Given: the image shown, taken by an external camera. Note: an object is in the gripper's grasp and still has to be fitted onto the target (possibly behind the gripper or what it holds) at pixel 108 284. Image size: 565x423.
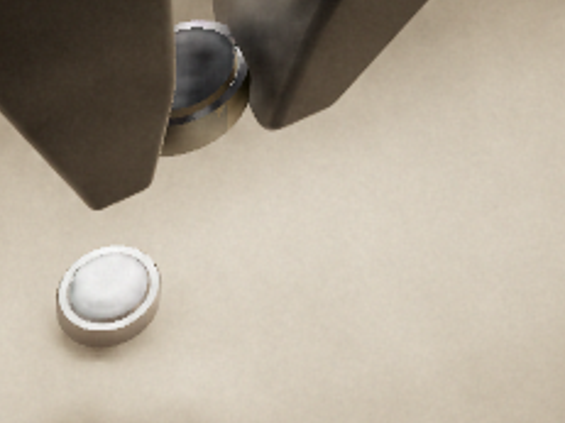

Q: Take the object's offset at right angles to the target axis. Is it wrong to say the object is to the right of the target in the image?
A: No
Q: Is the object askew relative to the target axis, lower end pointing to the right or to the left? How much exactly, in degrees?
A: 2.6° right
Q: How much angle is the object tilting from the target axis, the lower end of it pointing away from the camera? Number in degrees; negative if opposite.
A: -3.5
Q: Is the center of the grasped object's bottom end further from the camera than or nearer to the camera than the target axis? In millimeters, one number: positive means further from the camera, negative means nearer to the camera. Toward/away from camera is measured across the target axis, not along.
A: -1
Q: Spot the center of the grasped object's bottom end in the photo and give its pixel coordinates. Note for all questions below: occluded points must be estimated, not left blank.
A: x=179, y=105
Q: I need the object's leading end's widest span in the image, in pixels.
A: 147
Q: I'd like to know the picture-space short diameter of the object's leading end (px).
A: 101
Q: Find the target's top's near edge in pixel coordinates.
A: x=105, y=328
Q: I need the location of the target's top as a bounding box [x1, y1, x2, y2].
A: [57, 240, 161, 328]
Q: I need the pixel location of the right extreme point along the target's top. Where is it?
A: x=161, y=278
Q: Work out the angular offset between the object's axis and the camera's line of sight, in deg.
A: 40.4
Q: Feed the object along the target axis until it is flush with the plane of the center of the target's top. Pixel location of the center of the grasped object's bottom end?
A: x=160, y=286
